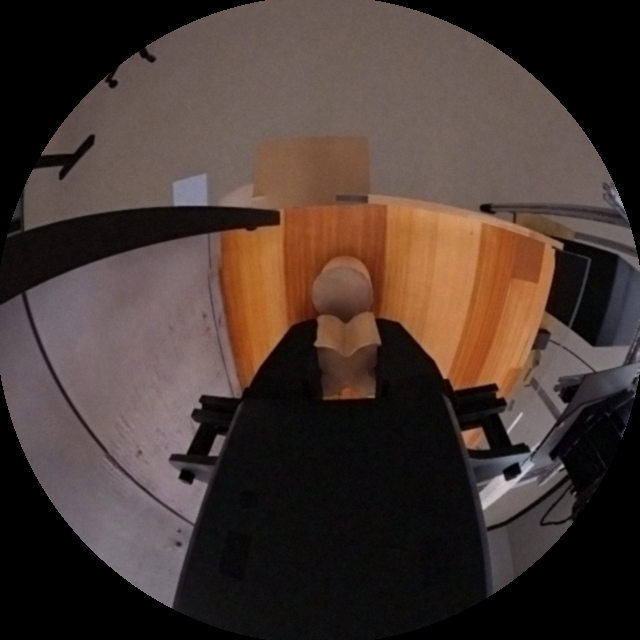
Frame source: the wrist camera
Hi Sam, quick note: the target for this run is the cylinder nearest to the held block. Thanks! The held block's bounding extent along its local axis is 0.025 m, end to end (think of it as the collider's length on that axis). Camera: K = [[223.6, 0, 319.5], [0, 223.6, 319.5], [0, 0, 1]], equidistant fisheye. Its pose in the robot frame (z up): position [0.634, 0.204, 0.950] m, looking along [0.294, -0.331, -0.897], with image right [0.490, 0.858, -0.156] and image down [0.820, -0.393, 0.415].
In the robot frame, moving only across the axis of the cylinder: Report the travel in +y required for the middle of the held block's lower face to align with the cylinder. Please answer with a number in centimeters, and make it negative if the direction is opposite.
+0.52
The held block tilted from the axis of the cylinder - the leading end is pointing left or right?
left
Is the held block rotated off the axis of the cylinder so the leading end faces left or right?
left
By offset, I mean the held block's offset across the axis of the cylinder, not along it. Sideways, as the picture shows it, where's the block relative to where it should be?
Too far right
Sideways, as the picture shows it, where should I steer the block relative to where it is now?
Further left
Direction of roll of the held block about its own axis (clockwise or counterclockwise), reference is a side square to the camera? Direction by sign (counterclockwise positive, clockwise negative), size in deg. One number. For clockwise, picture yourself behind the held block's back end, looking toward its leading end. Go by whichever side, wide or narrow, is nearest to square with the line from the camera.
+2
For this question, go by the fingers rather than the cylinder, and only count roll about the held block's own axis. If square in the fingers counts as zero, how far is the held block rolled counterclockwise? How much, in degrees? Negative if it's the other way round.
0
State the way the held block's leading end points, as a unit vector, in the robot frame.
[-0.05, -0.04, -1.00]
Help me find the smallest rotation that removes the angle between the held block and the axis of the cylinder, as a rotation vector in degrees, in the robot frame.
[2, -3, 0]
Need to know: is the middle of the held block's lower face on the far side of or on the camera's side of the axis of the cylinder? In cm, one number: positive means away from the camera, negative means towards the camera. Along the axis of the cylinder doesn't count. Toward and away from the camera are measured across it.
+1.59
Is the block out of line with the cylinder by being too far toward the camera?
No
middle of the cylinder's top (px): [342, 295]
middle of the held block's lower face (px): [346, 337]
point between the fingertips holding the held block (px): [346, 340]
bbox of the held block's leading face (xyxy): [316, 311, 373, 360]
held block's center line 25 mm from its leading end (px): [347, 373]
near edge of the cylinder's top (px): [345, 265]
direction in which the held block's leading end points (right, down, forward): [0.09, -0.44, 0.89]
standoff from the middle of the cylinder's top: 1.02 cm
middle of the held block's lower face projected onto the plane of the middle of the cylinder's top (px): [347, 327]
